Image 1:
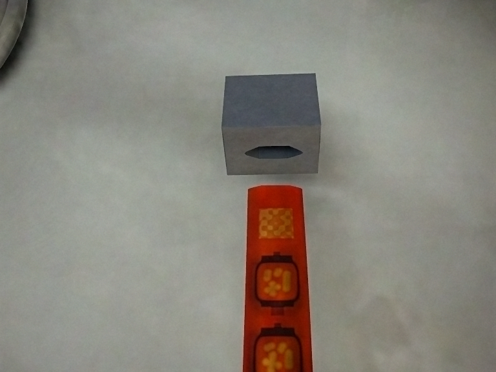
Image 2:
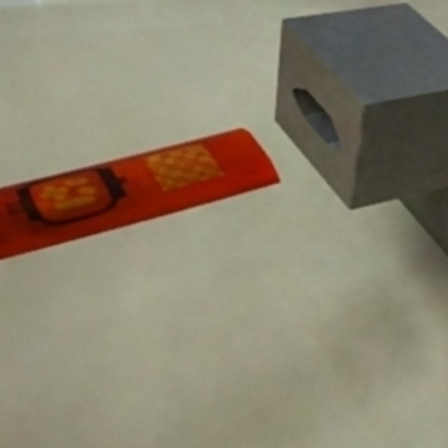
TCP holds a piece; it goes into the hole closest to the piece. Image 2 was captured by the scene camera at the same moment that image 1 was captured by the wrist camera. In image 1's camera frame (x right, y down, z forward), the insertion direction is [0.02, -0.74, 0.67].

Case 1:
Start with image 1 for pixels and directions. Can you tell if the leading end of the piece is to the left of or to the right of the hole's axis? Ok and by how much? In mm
0.2 mm right
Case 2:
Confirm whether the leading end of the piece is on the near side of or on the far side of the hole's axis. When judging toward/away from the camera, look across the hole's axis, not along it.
Far side
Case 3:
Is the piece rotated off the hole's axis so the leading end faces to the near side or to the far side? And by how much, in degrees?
4° to the near side
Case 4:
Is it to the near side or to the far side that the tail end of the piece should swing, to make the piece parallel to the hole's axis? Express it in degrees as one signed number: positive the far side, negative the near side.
-4
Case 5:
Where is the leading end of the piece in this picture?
(274, 187)
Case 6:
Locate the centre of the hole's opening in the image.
(273, 152)
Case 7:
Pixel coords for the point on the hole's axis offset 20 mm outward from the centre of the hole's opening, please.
(274, 188)
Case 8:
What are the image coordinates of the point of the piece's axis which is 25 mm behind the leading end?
(275, 240)
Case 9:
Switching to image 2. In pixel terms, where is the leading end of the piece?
(261, 152)
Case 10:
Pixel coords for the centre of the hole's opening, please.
(316, 116)
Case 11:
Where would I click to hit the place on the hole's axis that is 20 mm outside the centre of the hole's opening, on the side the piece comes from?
(235, 131)
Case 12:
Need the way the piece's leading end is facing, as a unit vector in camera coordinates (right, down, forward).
[0.87, -0.30, 0.41]
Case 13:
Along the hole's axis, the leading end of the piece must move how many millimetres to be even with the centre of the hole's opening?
13.6 mm
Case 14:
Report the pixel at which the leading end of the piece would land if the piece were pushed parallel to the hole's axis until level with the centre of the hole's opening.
(313, 142)
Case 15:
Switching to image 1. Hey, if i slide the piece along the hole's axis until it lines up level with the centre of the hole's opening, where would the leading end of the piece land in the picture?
(274, 164)
